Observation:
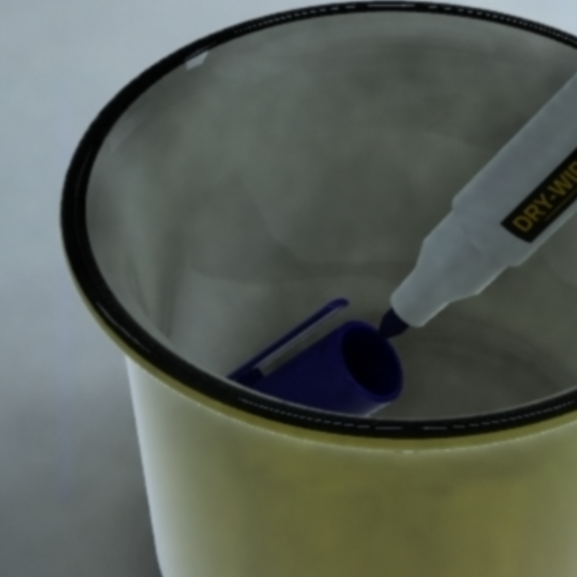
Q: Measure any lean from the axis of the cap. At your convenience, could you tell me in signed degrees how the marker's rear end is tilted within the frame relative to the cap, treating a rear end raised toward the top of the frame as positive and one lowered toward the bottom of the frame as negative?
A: +10.4°
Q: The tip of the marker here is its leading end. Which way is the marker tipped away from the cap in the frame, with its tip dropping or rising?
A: dropping
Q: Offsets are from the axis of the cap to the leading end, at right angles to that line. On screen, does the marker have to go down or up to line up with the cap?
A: Down
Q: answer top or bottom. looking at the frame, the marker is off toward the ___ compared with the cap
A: top
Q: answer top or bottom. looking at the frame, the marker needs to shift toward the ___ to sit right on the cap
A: bottom
